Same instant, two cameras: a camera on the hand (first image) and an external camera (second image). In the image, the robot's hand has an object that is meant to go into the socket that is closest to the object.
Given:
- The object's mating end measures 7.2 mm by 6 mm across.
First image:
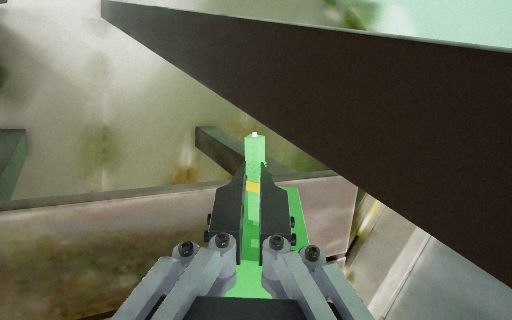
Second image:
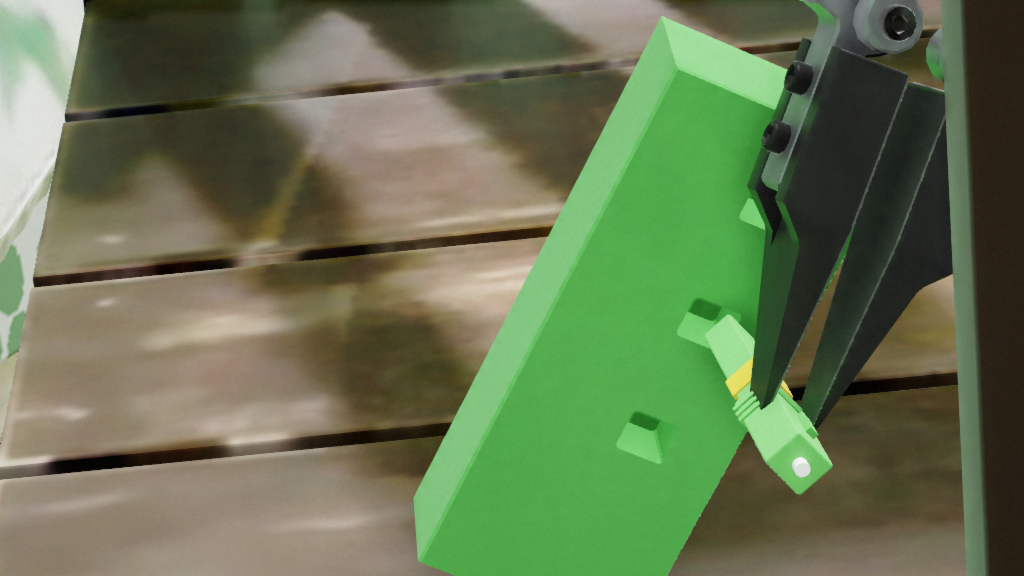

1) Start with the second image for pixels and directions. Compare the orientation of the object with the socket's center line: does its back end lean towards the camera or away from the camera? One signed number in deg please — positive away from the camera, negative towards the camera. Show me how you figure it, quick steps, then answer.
Leading end at (728, 336)
50 mm back along its center line: (799, 464)
If it were straight, that would be at (767, 477)
The difference has a component of 2.9 px towards the camera
At about 5.54 px/mm, that's 2.9 / 5.54 = 0.5 mm
Its back end leans asin(0.5 / 50) = 1° that way, so its leading end points away from the camera
Final answer: -1

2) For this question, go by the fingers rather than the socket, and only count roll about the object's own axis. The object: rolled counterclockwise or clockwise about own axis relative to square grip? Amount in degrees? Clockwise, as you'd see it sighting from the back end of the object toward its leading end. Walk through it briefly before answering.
Across its leading end, its midline runs from (715, 348) to (741, 325)
Square in the fingers, that would run from (721, 352) to (735, 321)
So it's rolled about 25° clockwise
Final answer: Clockwise, 25°

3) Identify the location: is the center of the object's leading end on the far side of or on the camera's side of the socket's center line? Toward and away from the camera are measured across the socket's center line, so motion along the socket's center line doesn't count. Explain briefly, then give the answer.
The second image: leading end at (728, 336), socket at (709, 324)
The first image: leading end at (255, 218), socket at (260, 222)
Let g be the gap along the axis, d the offset away from the second image's camera, and s the offset to the right in the second image
s ≈ 2.6 mm
In the second image it looks 2.8 mm out along the axis: 0.45 g + 0.89 d = 2.8
In the first image it looks 2.0 mm out along the axis: 0.89 g + 0.34 d - 0.3 s = 2.0
Solving: g = 2.4 mm, d = 1.9 mm
Final answer: Far side

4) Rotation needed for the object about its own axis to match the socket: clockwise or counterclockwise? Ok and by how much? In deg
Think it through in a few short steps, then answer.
Across its leading end, its midline runs from (715, 348) to (741, 325)
Matched to the socket, that would run from (720, 351) to (736, 321)
So it's rolled about 23° clockwise
Final answer: Counterclockwise, 23°

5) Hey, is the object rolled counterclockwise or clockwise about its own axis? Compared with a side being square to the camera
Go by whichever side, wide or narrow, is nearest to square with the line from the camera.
Counterclockwise

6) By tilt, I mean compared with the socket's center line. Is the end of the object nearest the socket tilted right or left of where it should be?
left

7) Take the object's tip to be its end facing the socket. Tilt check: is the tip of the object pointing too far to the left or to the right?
left
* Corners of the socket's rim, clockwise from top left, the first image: (253, 218), (268, 220), (268, 226), (252, 225)
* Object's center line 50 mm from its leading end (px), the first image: (254, 136)
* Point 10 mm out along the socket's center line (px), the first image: (262, 206)
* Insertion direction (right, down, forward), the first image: [-0.07, 0.96, 0.28]
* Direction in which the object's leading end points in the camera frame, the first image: [0.01, 0.93, 0.35]
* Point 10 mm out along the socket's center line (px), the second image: (716, 350)
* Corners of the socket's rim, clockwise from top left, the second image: (695, 296), (743, 315), (722, 353), (675, 334)
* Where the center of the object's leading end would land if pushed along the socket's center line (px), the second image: (726, 330)
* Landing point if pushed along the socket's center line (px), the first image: (255, 222)

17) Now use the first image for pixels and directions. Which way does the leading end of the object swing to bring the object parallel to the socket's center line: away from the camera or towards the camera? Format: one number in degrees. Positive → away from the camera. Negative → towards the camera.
-5

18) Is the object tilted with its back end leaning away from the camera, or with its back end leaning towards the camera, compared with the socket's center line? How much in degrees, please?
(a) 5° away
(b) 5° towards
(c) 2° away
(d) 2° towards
b

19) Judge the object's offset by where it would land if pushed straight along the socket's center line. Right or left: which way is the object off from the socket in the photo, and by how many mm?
Left, 3.3 mm

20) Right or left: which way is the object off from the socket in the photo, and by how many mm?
Left, 3.3 mm
